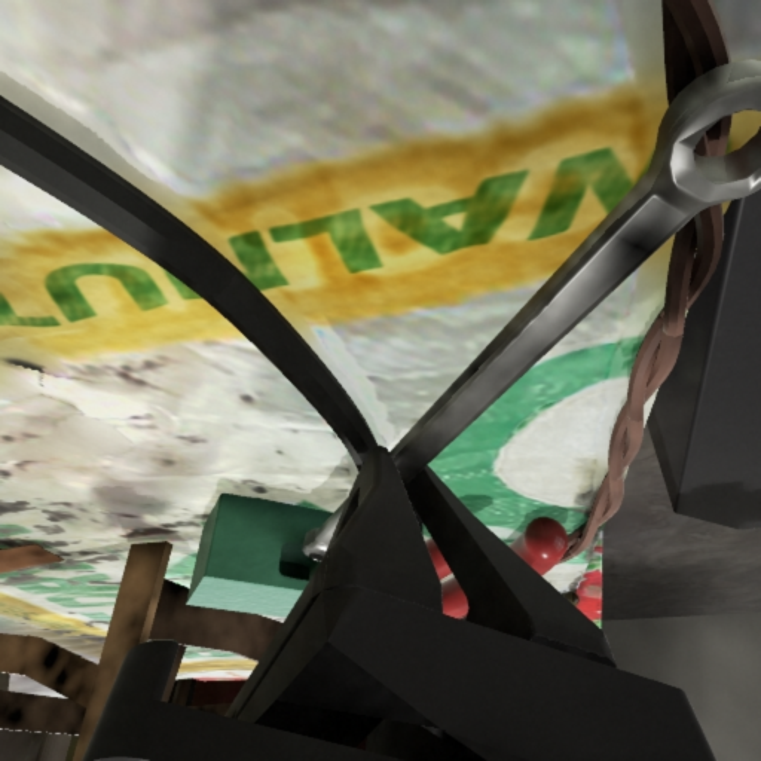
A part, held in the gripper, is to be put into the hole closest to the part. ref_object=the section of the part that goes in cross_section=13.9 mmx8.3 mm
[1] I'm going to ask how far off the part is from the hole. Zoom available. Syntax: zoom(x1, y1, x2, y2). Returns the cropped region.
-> zoom(230, 490, 380, 640)
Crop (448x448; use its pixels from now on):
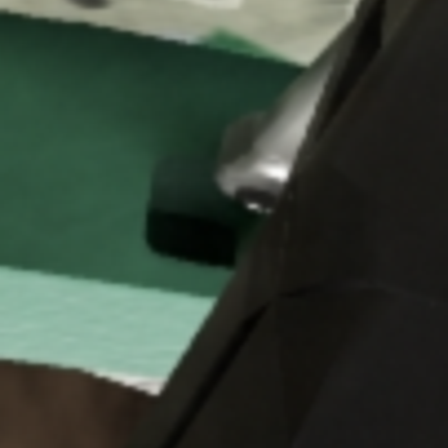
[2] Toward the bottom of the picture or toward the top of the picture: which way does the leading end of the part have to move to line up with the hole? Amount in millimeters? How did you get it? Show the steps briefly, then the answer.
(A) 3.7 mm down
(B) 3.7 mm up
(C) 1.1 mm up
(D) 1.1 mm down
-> Leading end at [255, 182], hole at [221, 212]
Gap along the axis ≈ 2.6 mm
Pushed straight in, it lands at [248, 188]
Its miss has a component of 28.1 px toward the top of the picture
Scale that way ≈ 7.68 px/mm
Offset = 28.1 / 7.68 = 3.7 mm
Final answer: A
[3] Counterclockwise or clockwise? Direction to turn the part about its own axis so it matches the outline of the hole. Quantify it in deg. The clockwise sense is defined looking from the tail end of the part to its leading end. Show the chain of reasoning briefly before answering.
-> Across its leading end, its midline runs from [224, 171] to [285, 192]
Matched to the hole, that would run from [224, 176] to [285, 187]
So it's rolled about 10° clockwise
Final answer: Counterclockwise, 10°
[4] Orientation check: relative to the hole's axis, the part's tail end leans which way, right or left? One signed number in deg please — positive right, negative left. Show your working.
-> Leading end at [255, 182]
10 mm back along its center line: [280, 156]
If it were straight, that would be at [280, 157]
The difference has a component of 0.2 px left
At about 7.61 px/mm, that's 0.2 / 7.61 = 0.0 mm
Its tail end leans asin(0.0 / 10) = 0° that way
Final answer: 0
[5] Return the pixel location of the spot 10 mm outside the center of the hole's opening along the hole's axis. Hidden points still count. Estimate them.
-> [245, 189]
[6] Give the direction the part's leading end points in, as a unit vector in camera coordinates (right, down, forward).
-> [-0.41, 0.54, 0.73]
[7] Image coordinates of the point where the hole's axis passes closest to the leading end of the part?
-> [227, 206]
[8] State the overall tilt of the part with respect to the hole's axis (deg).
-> 1°
